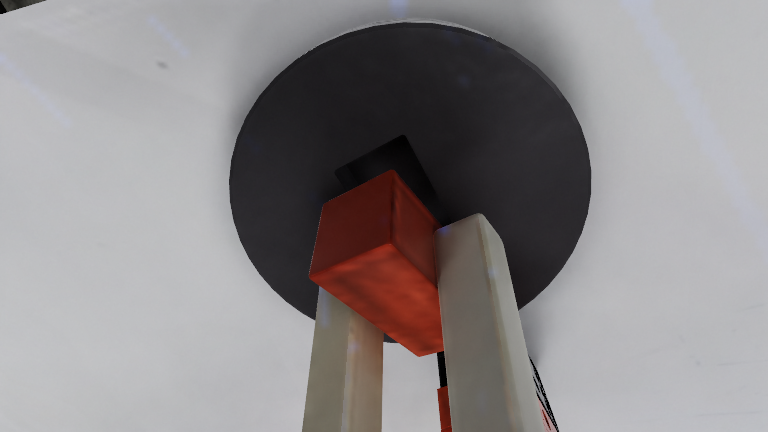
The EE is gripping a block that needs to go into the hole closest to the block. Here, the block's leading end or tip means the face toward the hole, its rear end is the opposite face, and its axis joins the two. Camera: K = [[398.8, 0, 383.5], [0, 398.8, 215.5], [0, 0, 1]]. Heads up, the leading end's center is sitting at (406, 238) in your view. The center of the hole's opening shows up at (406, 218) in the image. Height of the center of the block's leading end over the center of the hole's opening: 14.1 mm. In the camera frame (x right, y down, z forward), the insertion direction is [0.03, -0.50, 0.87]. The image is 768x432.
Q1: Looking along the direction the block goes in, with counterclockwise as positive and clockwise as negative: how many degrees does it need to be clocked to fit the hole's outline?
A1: -5°

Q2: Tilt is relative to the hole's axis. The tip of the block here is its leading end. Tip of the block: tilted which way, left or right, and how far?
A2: 2° to the right

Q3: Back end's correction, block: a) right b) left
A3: a

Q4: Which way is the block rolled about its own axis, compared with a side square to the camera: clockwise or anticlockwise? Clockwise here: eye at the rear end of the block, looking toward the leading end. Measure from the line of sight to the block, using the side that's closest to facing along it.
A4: Anticlockwise

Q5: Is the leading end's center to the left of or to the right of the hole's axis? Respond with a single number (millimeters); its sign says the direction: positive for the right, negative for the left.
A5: -0.3

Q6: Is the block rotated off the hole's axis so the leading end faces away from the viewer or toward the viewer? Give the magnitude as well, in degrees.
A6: 17° toward

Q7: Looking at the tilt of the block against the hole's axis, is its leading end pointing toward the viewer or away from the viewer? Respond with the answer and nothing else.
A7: Toward
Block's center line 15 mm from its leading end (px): (406, 273)
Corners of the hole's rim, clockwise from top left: (332, 170), (404, 133), (473, 261), (409, 287)
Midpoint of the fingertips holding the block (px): (406, 254)
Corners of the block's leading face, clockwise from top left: (321, 203), (393, 167), (479, 269), (416, 290)
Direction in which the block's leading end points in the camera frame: [0.04, -0.73, 0.68]
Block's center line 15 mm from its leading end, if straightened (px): (407, 264)
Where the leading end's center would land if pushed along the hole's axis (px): (406, 219)
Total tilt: 17°
